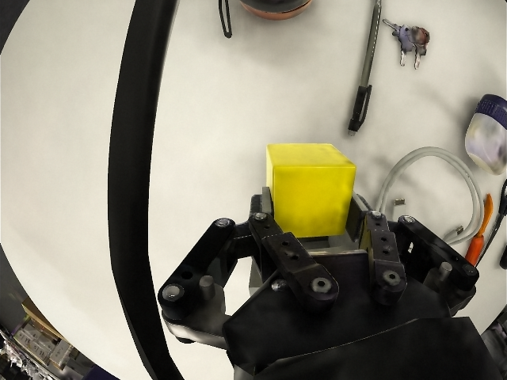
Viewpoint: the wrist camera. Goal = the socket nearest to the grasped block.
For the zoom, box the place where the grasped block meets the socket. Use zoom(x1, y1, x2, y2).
zoom(200, 100, 400, 300)
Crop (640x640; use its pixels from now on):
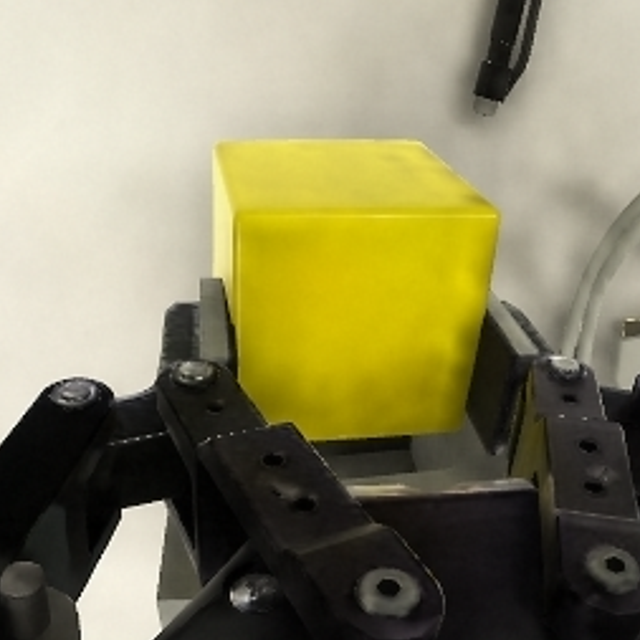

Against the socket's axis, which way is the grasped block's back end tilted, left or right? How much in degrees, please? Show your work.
Leading end at (328, 378)
30 mm back along its center line: (338, 258)
If it were straight, that would be at (322, 256)
The difference has a component of 16.1 px right
At about 4.67 px/mm, that's 16.1 / 4.67 = 3.4 mm
Its back end leans asin(3.4 / 30) = 7° that way, so its leading end points left
=> right, 7°

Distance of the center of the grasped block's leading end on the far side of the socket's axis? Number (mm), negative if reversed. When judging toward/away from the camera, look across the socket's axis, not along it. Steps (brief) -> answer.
Leading end at (328, 378), socket at (328, 417)
Gap along the axis ≈ 12.9 mm
Pushed straight in, it lands at (329, 425)
Its miss has a component of 8.0 px to the near side
Scale that way ≈ 2.27 px/mm
Offset = 8.0 / 2.27 = 3.5 mm
=> -3.5

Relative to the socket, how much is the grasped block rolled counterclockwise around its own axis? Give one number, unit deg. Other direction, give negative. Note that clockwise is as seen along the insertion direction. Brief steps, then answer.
Across its leading end, its midline runs from (220, 383) to (429, 373)
Matched to the socket, that would run from (220, 377) to (432, 378)
So it's rolled about 6° counterclockwise
=> 6

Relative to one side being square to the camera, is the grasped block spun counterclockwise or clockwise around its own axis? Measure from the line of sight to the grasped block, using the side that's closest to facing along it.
counterclockwise

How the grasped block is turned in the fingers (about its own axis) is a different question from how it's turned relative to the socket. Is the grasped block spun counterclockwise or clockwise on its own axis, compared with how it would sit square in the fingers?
counterclockwise
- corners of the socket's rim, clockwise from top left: (225, 375), (412, 358), (456, 467), (221, 489)
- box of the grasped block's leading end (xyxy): [213, 324, 463, 449]
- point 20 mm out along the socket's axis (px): (326, 344)
